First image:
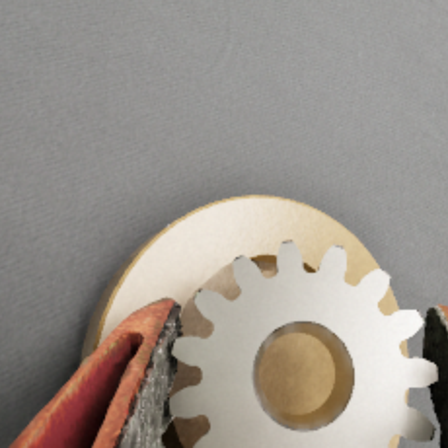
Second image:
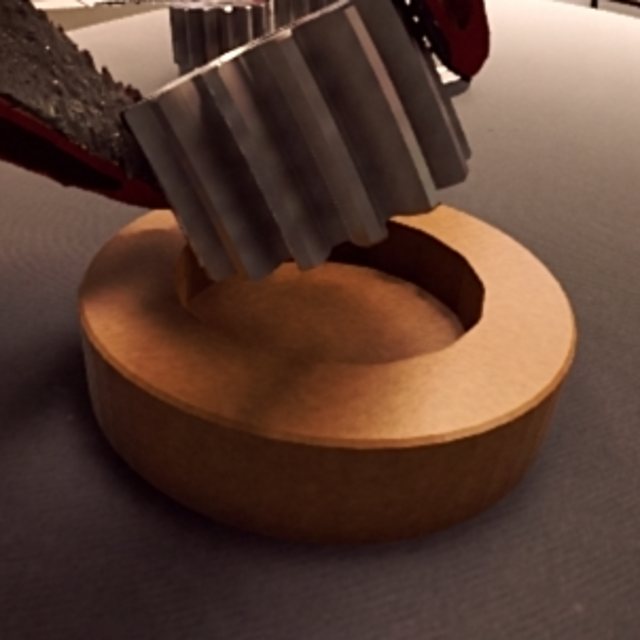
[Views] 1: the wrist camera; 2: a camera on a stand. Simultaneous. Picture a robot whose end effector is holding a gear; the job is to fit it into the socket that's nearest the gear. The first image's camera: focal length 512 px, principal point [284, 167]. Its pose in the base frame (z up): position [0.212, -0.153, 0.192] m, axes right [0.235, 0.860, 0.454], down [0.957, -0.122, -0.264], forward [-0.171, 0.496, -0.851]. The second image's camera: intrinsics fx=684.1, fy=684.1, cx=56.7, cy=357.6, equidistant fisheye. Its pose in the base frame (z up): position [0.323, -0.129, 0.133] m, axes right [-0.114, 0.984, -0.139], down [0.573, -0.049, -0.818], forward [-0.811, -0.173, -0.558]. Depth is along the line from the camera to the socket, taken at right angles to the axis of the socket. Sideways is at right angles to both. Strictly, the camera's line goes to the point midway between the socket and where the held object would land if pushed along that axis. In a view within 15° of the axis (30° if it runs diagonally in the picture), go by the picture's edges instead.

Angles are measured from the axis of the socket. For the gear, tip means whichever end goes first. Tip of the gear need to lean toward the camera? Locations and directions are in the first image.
Yes
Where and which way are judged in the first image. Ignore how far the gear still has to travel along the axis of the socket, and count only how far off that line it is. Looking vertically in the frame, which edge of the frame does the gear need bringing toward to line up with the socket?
The top edge
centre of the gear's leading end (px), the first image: [297, 372]
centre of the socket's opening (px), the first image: [273, 364]
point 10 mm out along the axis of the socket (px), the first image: [295, 368]
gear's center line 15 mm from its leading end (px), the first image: [300, 373]
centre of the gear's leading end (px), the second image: [334, 207]
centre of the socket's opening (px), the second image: [330, 270]
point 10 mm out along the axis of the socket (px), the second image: [333, 208]
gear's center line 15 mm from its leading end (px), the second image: [288, 110]
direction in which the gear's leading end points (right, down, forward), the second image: [0.50, 0.82, 0.28]
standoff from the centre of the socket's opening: 11 mm
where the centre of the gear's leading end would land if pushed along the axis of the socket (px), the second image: [330, 273]
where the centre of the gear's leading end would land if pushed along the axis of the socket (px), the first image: [273, 368]
